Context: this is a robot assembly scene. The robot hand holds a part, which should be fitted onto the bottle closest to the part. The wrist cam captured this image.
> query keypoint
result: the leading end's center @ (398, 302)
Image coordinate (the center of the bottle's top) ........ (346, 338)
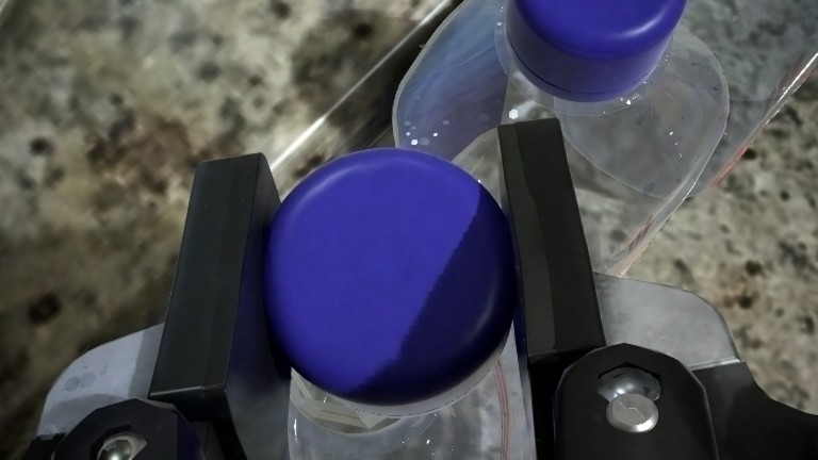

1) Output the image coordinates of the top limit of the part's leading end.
(398, 193)
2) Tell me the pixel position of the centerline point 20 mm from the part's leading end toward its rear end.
(384, 266)
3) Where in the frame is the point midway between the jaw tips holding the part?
(389, 209)
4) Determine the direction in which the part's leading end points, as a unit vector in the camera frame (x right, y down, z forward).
[0.06, 0.27, 0.96]
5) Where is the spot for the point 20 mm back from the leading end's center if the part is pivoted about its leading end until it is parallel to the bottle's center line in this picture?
(390, 263)
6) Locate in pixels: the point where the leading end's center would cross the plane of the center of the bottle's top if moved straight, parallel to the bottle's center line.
(404, 331)
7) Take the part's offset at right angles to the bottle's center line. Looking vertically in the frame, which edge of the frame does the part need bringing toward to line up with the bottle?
The bottom edge
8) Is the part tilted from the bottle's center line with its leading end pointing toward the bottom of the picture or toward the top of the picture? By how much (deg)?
up, 1°
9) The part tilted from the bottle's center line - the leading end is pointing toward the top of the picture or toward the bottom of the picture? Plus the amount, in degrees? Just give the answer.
up, 1°
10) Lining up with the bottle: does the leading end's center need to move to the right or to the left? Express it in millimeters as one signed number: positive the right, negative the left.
-8.5
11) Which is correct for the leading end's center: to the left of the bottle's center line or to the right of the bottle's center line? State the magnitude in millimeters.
right, 8.5 mm
